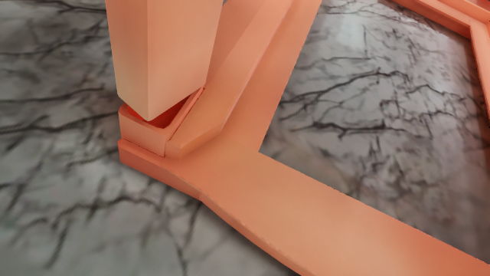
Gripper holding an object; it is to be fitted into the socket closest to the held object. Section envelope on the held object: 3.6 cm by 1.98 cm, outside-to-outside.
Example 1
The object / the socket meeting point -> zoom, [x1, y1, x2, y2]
[50, 0, 260, 210]
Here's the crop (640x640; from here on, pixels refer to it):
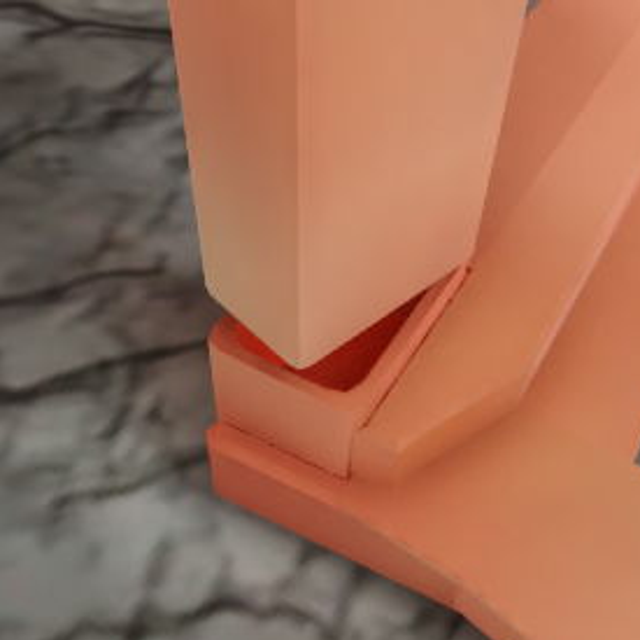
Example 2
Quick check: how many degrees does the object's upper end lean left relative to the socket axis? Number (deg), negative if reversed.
1
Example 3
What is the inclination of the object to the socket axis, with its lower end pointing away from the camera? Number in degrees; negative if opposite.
-1
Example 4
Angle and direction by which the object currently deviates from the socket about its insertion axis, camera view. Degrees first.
18° clockwise
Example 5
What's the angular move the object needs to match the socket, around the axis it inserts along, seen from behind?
18 degrees counterclockwise
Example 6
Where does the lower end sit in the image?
(347, 268)
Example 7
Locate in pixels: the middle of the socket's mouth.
(351, 287)
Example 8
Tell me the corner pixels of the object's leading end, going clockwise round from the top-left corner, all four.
(200, 286), (388, 181), (477, 253), (299, 373)
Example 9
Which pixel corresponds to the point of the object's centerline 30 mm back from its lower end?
(357, 102)
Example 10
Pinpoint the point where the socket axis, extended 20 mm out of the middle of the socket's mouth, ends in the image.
(359, 190)
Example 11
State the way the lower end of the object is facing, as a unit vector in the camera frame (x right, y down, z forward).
[-0.26, 0.54, 0.80]
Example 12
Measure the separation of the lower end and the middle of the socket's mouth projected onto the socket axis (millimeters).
4 mm
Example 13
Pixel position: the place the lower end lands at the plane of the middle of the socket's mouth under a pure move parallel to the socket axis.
(346, 286)
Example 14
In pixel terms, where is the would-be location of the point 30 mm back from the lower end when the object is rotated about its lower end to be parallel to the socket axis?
(360, 104)
